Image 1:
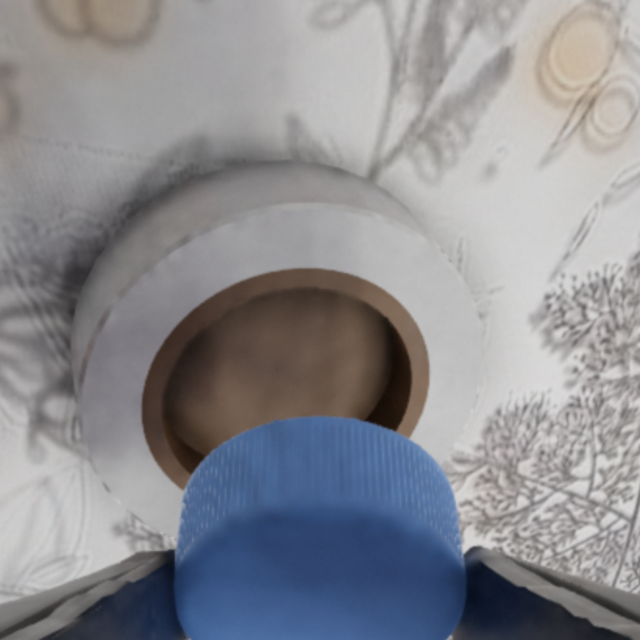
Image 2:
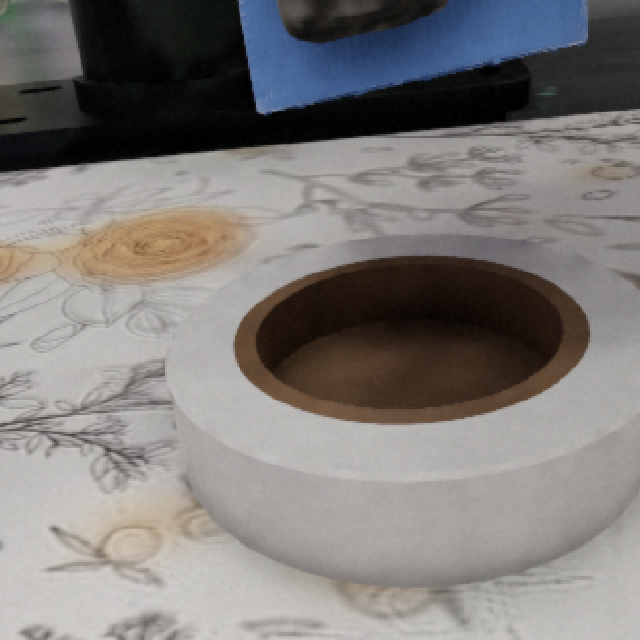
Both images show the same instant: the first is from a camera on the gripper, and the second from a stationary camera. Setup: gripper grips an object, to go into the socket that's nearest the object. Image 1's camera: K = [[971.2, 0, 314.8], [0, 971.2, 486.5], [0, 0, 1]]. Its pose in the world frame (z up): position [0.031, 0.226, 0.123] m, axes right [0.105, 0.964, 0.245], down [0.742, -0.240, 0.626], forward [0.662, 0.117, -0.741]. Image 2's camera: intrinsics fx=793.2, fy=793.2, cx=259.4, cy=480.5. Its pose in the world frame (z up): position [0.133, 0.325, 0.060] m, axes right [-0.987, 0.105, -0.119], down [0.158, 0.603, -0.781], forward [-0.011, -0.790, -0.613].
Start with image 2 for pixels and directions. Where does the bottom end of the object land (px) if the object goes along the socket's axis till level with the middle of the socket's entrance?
(414, 315)

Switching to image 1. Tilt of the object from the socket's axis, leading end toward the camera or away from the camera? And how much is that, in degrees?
toward, 1 degree

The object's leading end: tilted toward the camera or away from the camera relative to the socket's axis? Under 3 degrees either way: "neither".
neither

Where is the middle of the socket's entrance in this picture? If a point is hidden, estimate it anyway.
(289, 402)

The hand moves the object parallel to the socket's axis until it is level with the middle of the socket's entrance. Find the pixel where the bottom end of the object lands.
(271, 395)

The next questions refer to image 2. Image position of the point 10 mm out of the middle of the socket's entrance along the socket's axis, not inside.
(403, 245)

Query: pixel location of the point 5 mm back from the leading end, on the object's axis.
(408, 26)

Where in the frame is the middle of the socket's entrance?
(404, 326)

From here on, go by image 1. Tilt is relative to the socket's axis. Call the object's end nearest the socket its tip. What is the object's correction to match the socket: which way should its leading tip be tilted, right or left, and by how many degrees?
Left, 14 degrees

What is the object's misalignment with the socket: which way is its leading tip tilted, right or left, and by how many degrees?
Right, 14 degrees

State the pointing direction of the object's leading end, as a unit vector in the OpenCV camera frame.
[-0.01, -0.71, 0.71]

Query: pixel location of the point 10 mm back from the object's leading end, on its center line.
(319, 583)

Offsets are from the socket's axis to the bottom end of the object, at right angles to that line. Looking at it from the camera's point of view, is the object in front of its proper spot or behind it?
front

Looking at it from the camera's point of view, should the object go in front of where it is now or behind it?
behind

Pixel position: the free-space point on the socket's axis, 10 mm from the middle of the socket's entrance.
(307, 445)

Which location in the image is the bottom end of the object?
(318, 518)

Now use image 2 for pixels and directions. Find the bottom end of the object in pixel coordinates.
(414, 82)

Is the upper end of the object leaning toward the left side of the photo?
Yes
